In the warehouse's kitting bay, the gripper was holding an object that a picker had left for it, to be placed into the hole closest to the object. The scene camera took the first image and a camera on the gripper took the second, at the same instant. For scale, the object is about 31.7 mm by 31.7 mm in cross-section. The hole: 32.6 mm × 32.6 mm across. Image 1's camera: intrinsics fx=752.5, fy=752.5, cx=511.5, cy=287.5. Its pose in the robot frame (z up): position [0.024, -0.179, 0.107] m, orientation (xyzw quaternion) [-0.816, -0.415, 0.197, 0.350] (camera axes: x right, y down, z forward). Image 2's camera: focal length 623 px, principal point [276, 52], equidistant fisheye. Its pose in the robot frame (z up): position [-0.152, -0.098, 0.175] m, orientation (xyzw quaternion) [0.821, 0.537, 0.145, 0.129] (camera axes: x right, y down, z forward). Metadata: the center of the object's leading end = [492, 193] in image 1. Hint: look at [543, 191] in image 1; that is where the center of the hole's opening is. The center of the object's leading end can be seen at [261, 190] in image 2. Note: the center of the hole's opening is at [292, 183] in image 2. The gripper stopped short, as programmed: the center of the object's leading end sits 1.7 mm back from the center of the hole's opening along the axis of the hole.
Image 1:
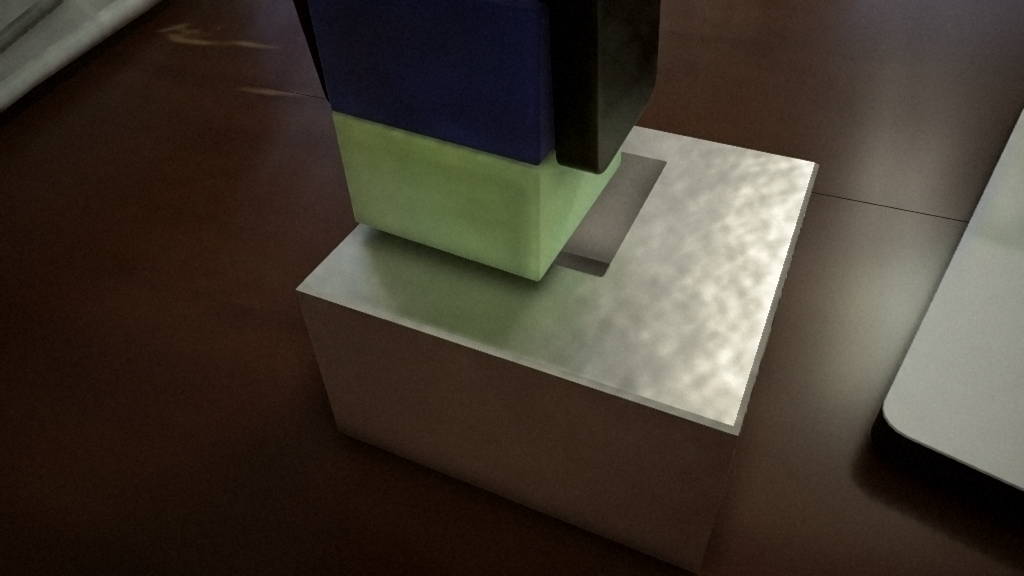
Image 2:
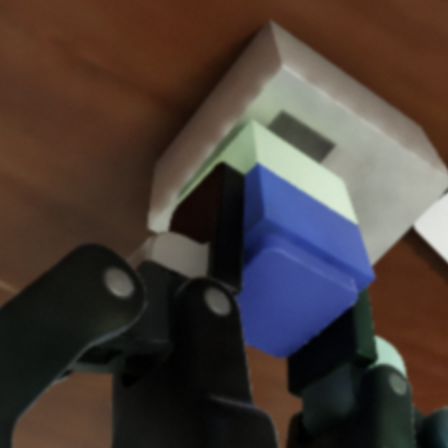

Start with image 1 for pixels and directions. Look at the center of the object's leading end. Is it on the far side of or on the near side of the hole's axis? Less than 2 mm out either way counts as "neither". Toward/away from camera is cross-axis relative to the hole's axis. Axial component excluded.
near side

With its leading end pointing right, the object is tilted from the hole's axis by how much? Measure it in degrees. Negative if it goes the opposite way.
0

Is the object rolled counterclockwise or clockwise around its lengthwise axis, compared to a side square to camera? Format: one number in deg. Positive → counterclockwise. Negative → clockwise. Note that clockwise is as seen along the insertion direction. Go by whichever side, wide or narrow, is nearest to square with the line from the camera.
-30

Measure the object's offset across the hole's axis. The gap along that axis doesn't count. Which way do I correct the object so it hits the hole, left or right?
right

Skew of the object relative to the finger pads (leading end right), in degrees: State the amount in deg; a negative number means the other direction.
-1

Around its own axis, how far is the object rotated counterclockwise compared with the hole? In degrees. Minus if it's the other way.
-2

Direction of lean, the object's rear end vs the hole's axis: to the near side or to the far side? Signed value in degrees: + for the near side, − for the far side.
1

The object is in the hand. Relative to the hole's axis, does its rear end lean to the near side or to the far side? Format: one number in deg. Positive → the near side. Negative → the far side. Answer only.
1
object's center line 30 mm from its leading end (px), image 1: [482, 12]
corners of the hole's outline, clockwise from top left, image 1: [497, 124], [667, 161], [602, 277], [407, 223]
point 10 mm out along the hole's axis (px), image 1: [543, 138]
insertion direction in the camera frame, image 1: [0.03, 0.74, 0.68]
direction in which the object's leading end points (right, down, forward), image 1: [0.03, 0.72, 0.69]
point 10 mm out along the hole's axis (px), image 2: [296, 204]
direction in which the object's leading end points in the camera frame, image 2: [-0.10, -0.39, 0.92]
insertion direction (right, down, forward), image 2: [-0.10, -0.37, 0.92]
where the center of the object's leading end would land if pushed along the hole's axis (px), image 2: [260, 187]
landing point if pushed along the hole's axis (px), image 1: [493, 201]
